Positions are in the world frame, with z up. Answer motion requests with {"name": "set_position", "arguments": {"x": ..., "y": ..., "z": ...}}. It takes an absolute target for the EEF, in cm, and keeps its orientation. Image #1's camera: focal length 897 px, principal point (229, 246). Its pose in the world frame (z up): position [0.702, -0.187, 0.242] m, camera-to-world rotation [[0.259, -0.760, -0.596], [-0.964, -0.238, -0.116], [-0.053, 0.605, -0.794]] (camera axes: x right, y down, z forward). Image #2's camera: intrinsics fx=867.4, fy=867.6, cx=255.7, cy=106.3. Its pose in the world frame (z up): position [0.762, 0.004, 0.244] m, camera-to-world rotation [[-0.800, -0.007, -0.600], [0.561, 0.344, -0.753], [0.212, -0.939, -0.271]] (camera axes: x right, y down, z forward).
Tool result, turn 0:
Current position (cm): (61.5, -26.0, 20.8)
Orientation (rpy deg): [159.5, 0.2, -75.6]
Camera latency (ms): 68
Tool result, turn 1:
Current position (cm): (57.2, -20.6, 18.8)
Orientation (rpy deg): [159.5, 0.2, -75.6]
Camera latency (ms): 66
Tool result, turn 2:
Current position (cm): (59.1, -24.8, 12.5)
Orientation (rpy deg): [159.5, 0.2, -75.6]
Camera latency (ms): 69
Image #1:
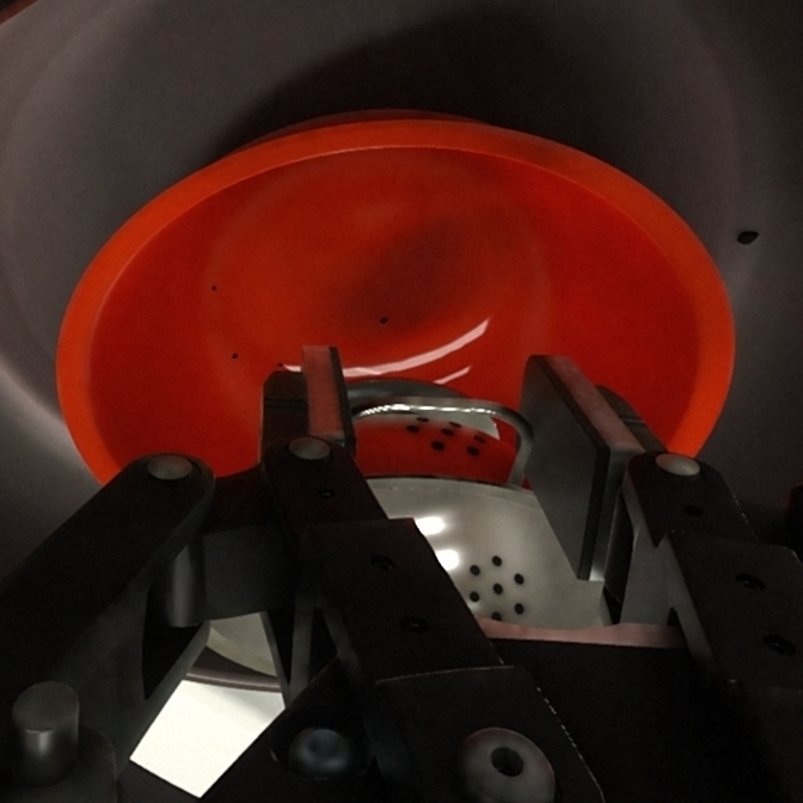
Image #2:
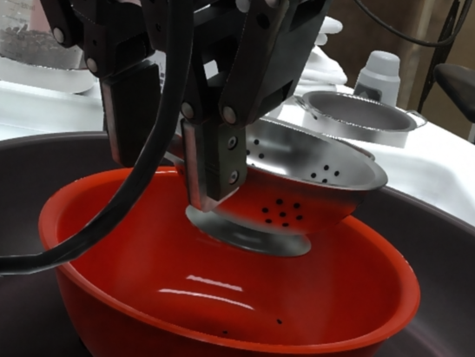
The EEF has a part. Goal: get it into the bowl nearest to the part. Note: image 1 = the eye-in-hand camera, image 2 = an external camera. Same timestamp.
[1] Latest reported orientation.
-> [159.5, 0.2, -75.6]
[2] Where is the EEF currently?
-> (59.1, -24.8, 12.5)
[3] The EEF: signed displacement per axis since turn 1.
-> (1.9, -4.2, -6.3)
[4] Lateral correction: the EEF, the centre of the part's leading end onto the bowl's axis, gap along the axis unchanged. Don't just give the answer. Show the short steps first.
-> Now at (59.1, -24.8, 12.5)
Move by (0.9, 0.3, 0.0)
x: 59.1 + 0.9 = 60.0
y: -24.8 + 0.3 = -24.5
z: 12.5 + 0.0 = 12.5
So: {"name": "set_position", "arguments": {"x": 60.0, "y": -24.5, "z": 12.5}}
